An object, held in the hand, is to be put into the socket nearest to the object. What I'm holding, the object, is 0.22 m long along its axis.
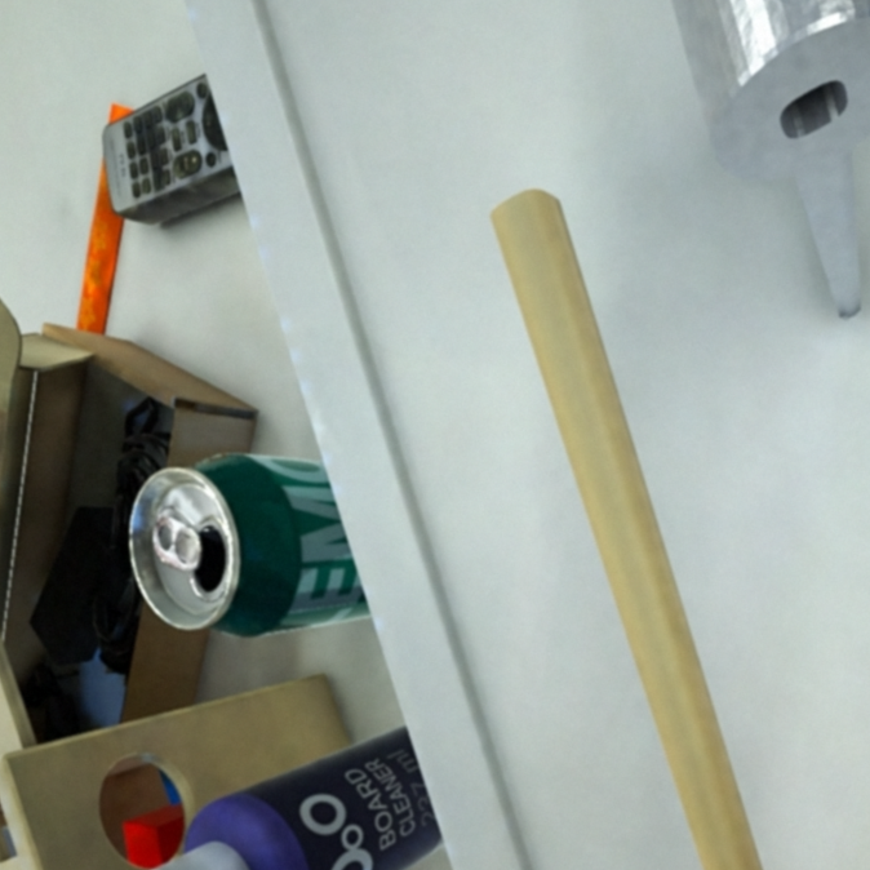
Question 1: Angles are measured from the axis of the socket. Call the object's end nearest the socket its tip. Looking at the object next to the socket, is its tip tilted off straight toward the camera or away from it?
Its tip is tilted off toward the camera.

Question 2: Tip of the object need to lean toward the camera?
No

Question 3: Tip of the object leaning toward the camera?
Yes

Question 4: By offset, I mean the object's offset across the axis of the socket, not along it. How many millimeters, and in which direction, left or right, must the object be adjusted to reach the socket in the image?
25.3 mm, right

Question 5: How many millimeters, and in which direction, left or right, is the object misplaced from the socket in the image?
25.3 mm, left

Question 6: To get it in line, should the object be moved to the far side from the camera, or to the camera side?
To the far side from the camera, 13.1 mm.

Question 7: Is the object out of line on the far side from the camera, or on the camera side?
On the camera side, 13.1 mm.

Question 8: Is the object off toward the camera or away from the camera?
toward the camera
